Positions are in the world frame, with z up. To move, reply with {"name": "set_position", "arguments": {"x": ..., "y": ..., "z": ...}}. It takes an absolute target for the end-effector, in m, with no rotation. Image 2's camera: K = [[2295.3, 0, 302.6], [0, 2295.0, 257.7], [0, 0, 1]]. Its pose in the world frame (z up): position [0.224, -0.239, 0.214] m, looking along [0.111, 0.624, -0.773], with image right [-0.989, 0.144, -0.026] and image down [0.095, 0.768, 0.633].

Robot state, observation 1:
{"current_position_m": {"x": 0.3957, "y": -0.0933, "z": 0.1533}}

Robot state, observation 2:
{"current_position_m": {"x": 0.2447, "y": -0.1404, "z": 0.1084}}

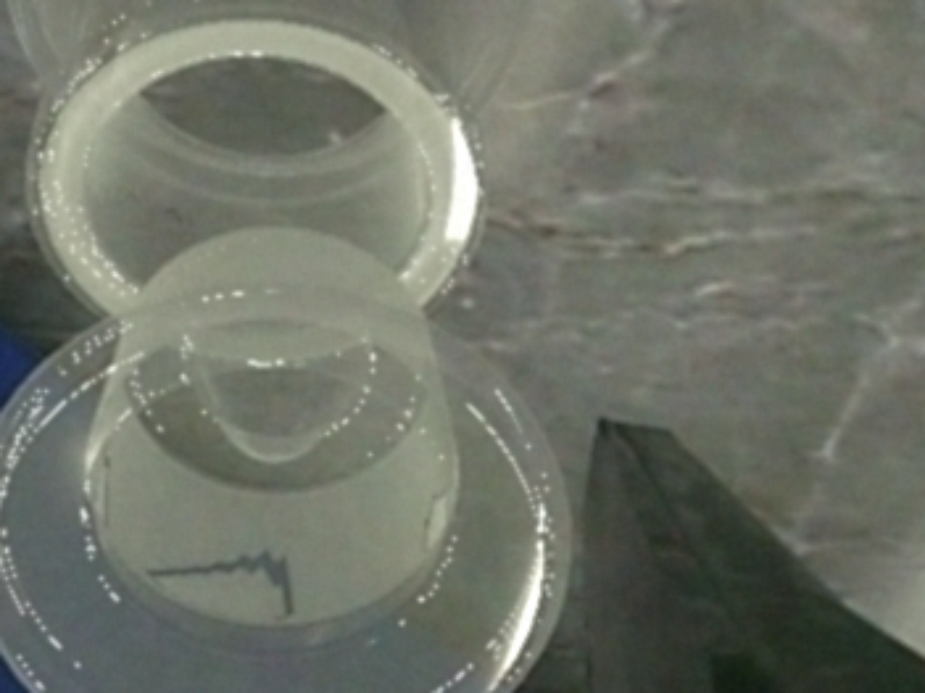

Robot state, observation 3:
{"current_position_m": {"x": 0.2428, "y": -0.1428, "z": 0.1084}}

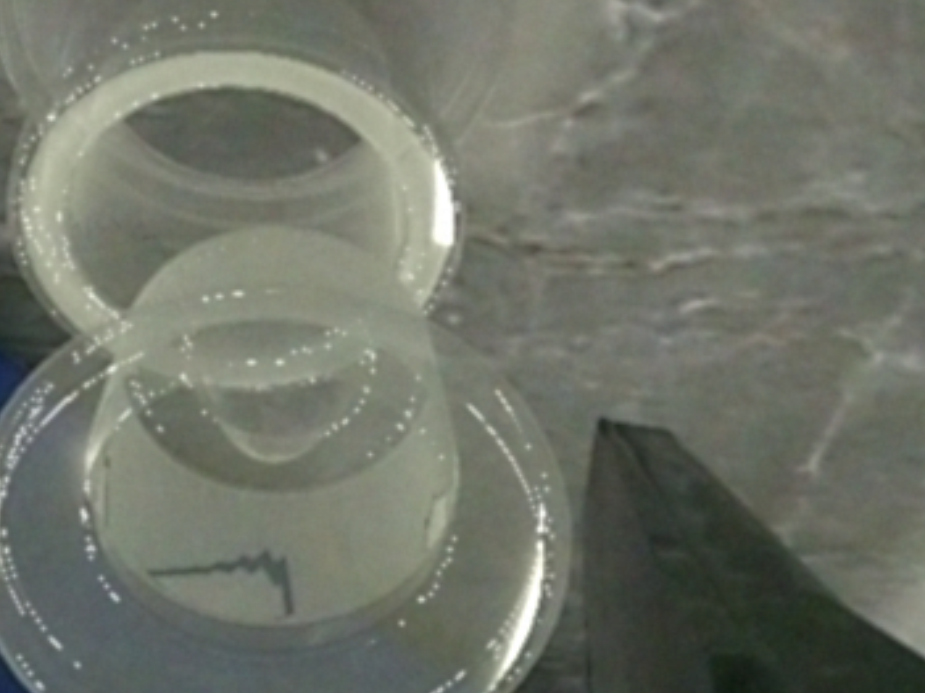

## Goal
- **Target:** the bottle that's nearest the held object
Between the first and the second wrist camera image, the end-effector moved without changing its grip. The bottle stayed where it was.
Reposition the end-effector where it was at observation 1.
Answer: {"name": "set_position", "arguments": {"x": 0.3957, "y": -0.0933, "z": 0.1533}}
